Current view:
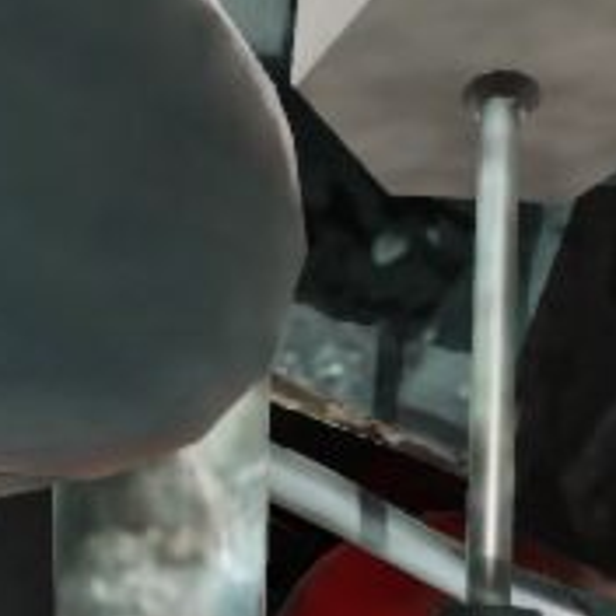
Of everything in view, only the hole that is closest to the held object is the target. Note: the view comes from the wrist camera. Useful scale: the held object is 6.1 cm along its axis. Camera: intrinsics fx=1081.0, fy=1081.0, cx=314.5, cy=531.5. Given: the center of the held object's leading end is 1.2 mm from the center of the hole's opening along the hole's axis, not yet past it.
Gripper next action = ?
Tilt the held object's rear end 4.2 degrees to the near side, pivoting on its leading end. Then guide it straight in.
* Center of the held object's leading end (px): (499, 105)
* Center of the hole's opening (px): (501, 97)
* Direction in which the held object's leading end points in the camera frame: [0.05, -0.98, 0.19]
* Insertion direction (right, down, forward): [0.07, -0.96, 0.26]
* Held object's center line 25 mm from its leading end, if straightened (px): (493, 318)
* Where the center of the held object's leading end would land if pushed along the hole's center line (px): (499, 96)
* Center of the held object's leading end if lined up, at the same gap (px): (501, 106)
